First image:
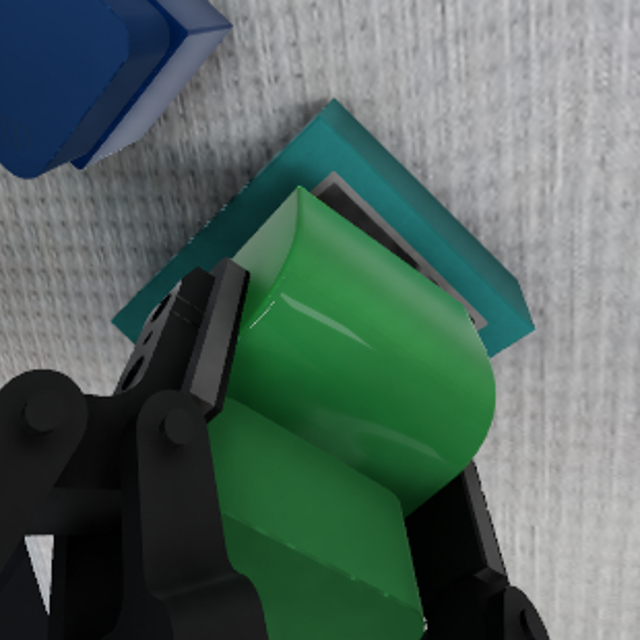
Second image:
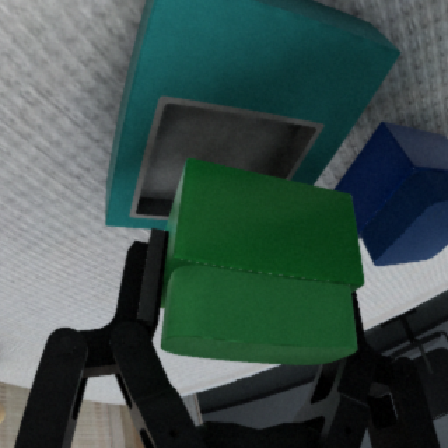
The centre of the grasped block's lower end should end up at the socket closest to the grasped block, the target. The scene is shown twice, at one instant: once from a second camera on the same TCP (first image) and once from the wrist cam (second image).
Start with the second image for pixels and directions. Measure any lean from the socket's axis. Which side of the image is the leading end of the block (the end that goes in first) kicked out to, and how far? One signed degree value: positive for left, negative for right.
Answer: -15°

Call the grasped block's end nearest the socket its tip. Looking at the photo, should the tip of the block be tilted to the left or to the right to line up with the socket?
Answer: To the left.

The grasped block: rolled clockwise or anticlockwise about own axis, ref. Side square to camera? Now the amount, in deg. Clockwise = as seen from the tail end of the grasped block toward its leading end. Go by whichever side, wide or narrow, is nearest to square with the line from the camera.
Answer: Clockwise, 18°

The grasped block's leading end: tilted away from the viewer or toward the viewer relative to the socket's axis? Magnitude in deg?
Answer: Toward, 1°

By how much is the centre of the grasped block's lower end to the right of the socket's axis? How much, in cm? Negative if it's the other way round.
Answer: 0.53

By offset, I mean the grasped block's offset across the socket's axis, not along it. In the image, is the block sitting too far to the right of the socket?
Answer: Yes

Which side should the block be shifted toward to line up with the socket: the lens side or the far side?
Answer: the lens side

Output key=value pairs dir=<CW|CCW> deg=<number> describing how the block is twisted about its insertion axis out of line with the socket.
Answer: dir=CCW deg=4

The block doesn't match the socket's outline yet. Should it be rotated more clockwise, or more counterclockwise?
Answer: It should be rotated more clockwise.
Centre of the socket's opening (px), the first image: (335, 306)
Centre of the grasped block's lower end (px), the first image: (313, 322)
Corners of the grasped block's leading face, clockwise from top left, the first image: (298, 183), (466, 307), (326, 437), (160, 338)
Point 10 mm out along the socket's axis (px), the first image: (330, 325)
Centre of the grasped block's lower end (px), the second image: (247, 222)
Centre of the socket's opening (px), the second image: (221, 173)
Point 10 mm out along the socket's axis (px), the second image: (225, 191)
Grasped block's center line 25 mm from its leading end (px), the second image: (246, 277)
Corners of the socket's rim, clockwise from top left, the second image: (165, 102), (317, 127), (259, 221), (135, 214)
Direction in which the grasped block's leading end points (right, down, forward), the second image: [0.00, -0.73, 0.68]
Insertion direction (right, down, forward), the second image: [-0.25, -0.69, 0.69]
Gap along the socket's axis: 2.20 cm
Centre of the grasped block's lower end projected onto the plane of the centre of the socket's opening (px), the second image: (236, 182)
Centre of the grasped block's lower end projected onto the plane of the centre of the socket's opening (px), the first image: (326, 280)

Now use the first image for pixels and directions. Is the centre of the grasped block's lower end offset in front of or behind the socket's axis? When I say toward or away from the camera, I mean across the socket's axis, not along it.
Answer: In front
